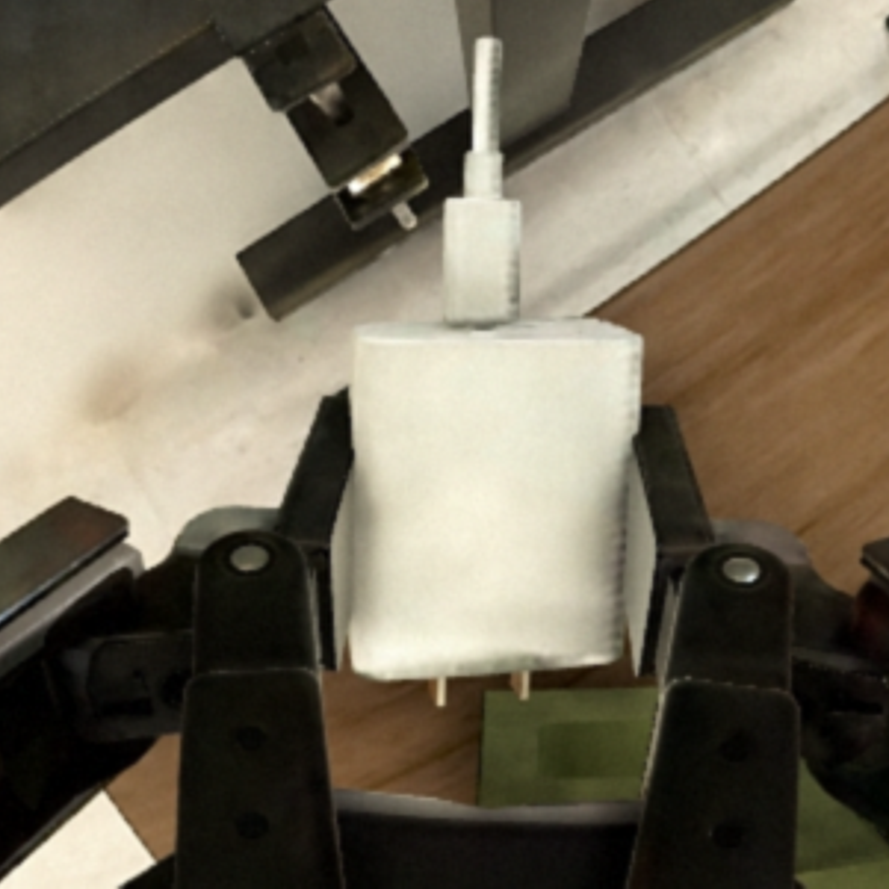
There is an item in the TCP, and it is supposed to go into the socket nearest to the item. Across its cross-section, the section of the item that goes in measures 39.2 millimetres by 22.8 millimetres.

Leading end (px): (478, 695)
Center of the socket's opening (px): (663, 745)
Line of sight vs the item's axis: 63°
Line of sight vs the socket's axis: 68°
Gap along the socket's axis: 14 mm
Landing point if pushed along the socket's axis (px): (477, 779)
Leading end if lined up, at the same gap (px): (666, 667)
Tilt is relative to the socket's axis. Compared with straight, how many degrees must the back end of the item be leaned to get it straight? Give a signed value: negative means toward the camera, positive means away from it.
+8°
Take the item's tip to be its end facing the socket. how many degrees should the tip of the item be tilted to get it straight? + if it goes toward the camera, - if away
+8°
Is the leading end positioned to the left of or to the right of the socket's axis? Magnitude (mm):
29 mm left
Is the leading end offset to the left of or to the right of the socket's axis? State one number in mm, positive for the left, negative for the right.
+29
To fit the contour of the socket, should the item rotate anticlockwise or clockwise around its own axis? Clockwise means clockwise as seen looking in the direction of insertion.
Clockwise
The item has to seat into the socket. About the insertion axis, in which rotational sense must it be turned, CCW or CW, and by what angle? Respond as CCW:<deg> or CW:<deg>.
CW:15
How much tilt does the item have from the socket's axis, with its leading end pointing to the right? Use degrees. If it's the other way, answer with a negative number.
-2
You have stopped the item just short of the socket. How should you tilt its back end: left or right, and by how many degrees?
Left, 2°
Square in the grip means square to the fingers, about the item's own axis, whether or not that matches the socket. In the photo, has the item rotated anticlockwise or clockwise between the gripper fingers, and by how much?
It has rotated 14° anticlockwise between the fingers.
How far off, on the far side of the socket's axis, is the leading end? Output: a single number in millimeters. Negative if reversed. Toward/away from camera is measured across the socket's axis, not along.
-15
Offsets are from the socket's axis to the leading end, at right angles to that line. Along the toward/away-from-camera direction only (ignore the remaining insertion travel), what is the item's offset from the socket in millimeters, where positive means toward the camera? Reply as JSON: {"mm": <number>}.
{"mm": 15}
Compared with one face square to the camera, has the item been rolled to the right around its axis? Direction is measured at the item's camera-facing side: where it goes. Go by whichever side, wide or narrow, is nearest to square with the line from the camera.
Yes
